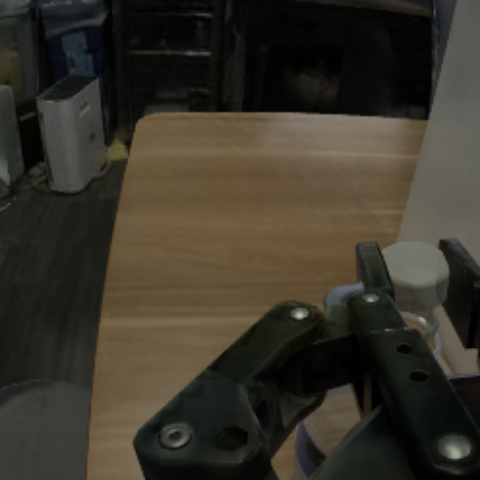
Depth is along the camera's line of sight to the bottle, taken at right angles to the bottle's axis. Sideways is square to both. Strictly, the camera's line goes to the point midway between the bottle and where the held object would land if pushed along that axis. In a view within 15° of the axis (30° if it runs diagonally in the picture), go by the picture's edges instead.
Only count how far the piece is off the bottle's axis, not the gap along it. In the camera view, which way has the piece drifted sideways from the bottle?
To the left
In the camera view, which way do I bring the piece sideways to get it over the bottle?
To the right
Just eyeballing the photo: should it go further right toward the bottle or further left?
It should go further right.
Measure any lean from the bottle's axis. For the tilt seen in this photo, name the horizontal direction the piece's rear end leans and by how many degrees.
Left, 10°
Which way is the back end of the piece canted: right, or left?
It's canted left.
